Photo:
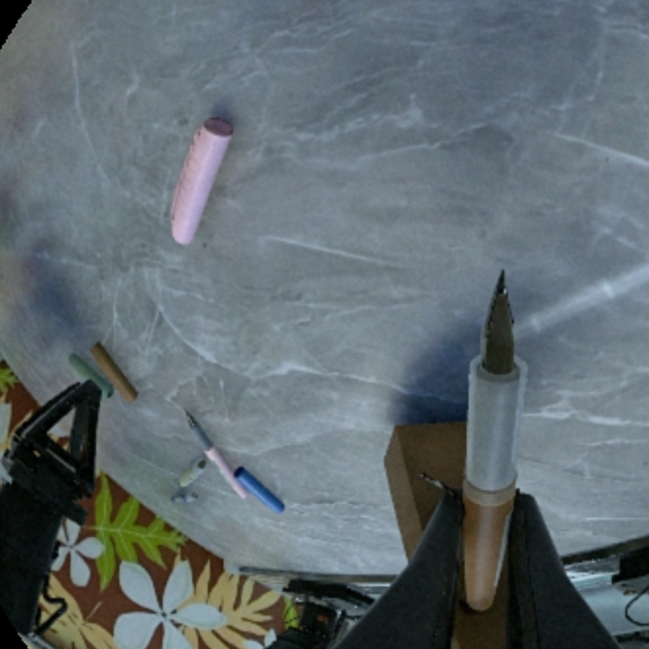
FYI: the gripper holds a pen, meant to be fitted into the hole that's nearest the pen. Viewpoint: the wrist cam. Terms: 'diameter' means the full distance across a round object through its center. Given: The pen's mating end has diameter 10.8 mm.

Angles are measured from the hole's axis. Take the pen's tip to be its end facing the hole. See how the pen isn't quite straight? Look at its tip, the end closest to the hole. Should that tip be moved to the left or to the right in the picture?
Left
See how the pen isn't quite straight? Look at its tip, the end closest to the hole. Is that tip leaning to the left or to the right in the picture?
Right
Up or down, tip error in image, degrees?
Down 9°
